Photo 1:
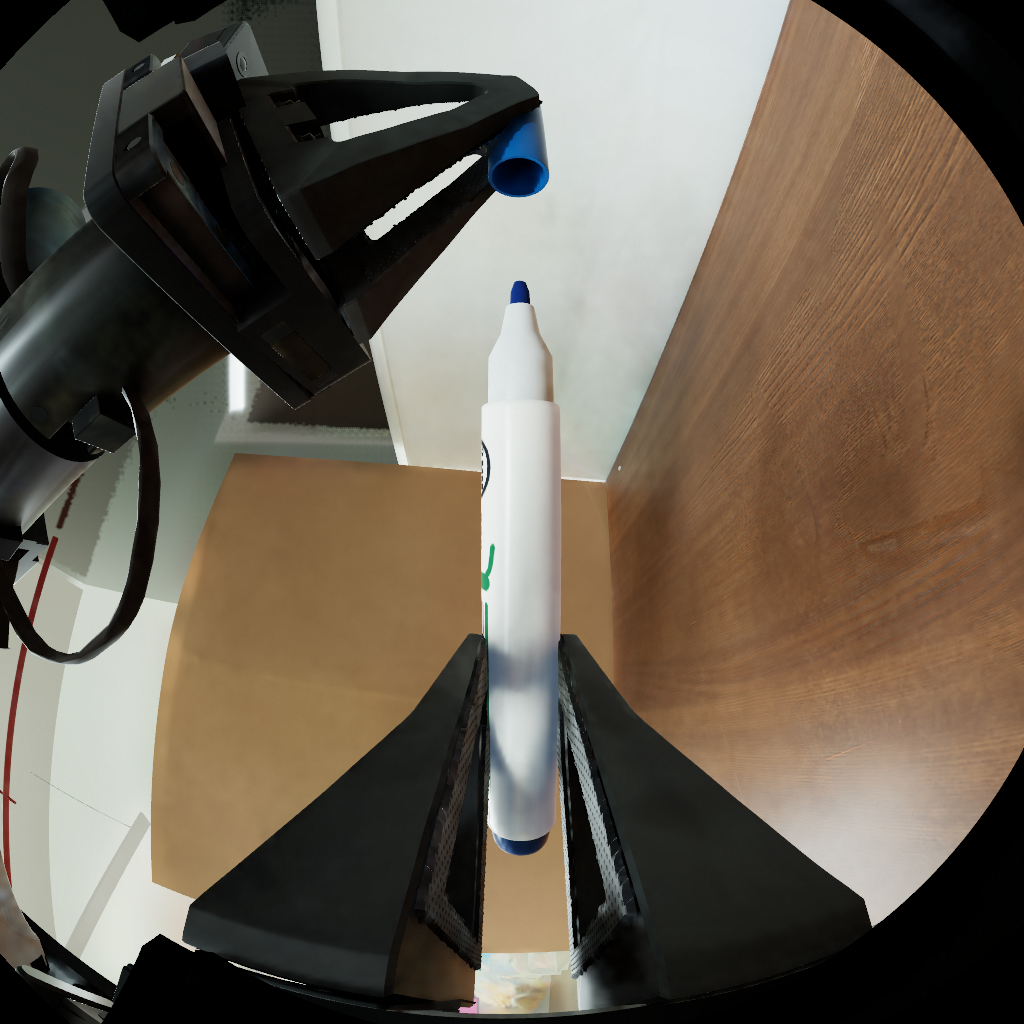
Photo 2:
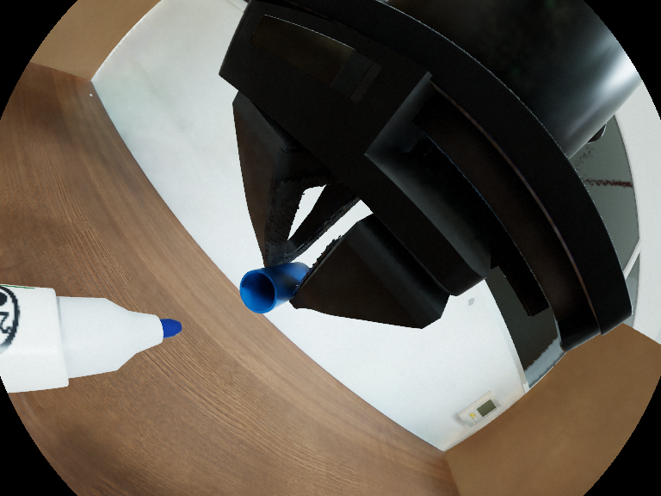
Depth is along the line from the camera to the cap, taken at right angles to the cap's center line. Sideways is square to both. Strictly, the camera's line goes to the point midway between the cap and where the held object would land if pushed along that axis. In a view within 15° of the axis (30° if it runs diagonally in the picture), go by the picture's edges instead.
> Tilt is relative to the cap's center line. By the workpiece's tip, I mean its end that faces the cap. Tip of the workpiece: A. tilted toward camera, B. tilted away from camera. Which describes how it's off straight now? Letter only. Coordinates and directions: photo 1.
A
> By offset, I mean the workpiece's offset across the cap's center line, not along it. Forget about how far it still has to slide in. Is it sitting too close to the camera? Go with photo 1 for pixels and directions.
Yes
